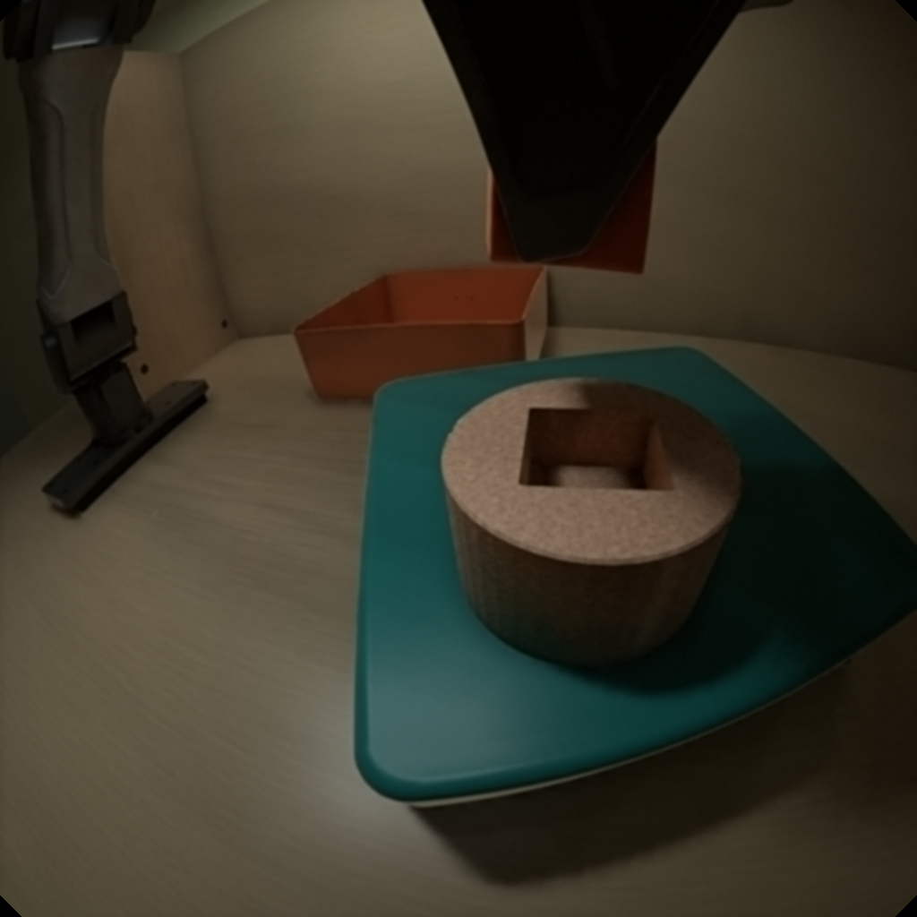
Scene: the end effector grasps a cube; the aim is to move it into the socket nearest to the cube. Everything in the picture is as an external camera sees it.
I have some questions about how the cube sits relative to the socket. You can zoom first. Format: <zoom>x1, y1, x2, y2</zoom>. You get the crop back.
<zoom>360, 170, 770, 580</zoom>
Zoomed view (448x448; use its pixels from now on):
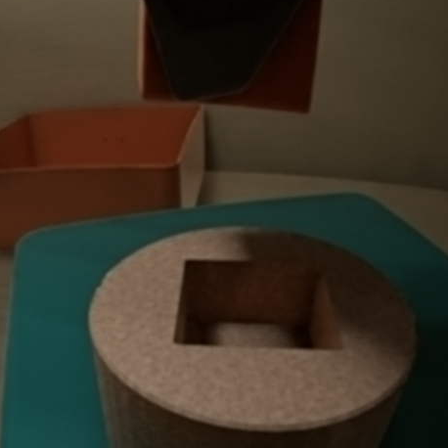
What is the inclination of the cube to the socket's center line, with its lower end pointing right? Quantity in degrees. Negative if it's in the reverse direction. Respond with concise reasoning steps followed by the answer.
Lower end at [214, 93]
10 mm back along its center line: [218, 44]
If it were straight, that would be at [212, 44]
The difference has a component of 5.7 px right
At about 5.17 px/mm, that's 5.7 / 5.17 = 1.1 mm
Its tail end leans asin(1.1 / 10) = 6° that way, so its lower end points left
=> -6
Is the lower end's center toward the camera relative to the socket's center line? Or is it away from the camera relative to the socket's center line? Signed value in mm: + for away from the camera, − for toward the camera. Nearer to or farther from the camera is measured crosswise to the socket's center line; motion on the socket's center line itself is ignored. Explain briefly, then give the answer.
Lower end at [214, 93], socket at [256, 298]
Gap along the axis ≈ 36.5 mm
Pushed straight in, it lands at [216, 252]
Its miss has a component of 43.7 px away from the camera
Scale that way ≈ 2.43 px/mm
Offset = 43.7 / 2.43 = 18.0 mm
=> 18.0
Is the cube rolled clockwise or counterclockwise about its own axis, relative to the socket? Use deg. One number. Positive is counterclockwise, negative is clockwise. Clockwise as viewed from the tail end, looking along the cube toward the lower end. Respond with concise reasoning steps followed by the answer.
Across its lower end, its midline runs from [139, 88] to [286, 100]
Matched to the socket, that would run from [140, 87] to [289, 102]
So it's rolled about 9° counterclockwise
=> 9
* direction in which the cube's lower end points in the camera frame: [-0.01, 0.81, 0.59]
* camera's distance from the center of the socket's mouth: 9.5 cm
